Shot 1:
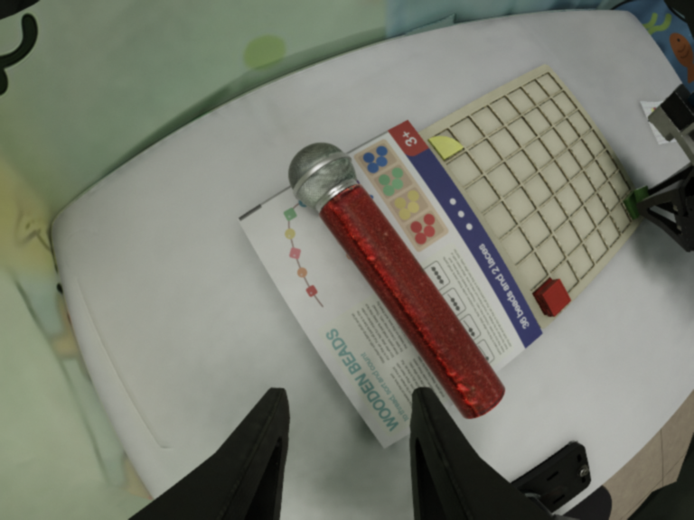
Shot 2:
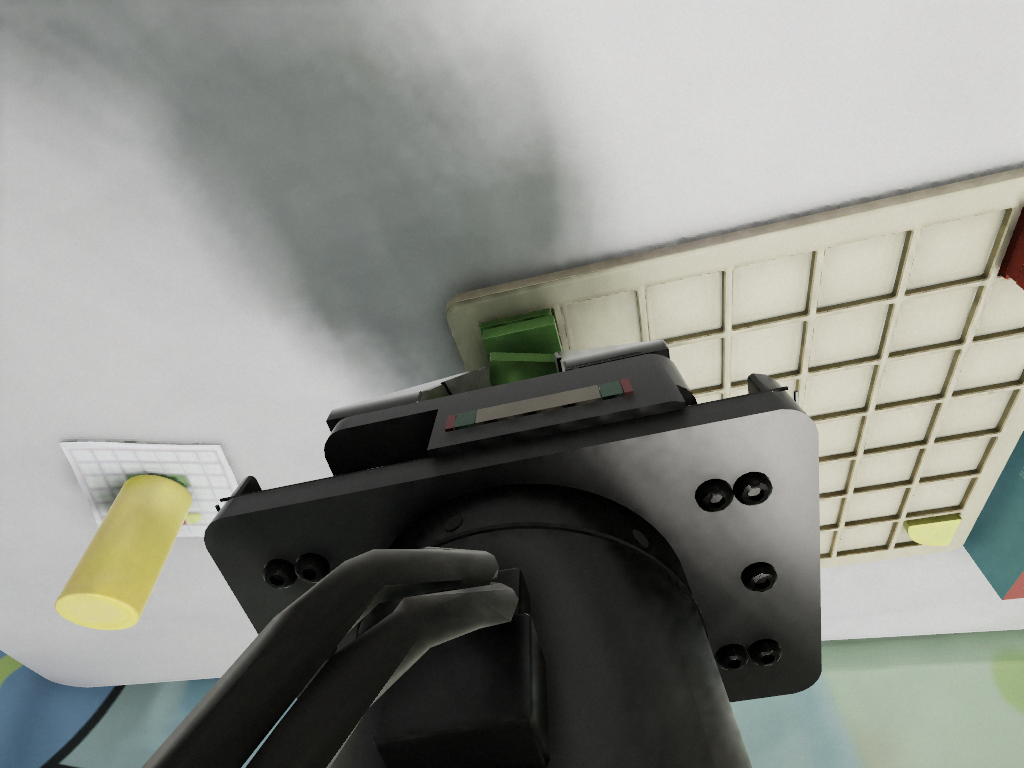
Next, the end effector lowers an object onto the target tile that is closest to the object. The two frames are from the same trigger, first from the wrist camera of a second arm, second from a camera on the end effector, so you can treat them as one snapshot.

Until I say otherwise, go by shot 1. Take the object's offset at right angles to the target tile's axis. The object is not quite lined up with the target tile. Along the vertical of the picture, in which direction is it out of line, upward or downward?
Upward
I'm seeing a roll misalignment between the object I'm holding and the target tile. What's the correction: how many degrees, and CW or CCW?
16.5° CCW
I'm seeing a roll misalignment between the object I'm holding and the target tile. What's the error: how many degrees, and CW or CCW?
16.5° CW
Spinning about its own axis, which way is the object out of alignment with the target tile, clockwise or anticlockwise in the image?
It's out clockwise.
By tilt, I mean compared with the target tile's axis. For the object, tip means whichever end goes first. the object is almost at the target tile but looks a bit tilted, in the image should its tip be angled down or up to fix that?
its tip should be angled down.
